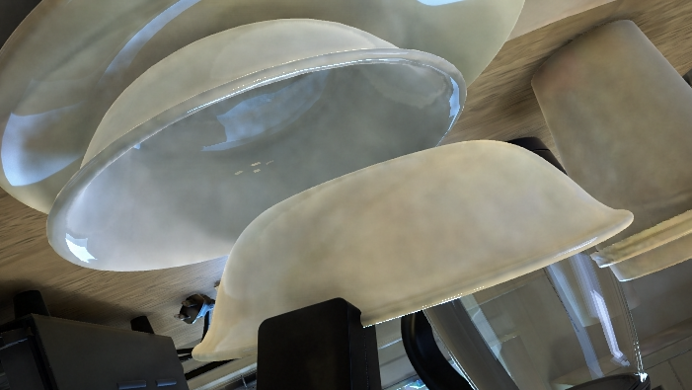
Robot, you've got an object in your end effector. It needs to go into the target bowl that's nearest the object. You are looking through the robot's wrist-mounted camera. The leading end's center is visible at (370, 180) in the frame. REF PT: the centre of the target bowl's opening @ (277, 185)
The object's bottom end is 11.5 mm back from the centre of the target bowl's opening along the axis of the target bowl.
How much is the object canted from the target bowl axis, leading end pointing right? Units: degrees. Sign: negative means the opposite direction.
5.2
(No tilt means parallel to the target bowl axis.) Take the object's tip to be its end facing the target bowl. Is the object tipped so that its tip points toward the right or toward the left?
Its tip points toward the right.
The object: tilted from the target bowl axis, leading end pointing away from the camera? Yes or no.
no
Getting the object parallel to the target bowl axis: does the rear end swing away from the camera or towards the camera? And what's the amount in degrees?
9.9 degrees towards
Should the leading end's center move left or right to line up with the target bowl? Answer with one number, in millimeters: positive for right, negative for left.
-29.1
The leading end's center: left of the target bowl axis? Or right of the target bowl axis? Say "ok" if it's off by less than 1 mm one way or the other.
right
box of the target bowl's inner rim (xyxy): [67, 65, 453, 266]
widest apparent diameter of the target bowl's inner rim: 412 px
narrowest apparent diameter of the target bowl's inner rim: 145 px
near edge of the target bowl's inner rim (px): (216, 104)
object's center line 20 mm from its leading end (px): (389, 238)
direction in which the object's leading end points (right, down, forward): [-0.31, -0.95, 0.07]
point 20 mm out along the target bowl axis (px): (299, 239)
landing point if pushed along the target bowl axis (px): (356, 150)
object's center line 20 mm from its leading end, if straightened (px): (395, 235)
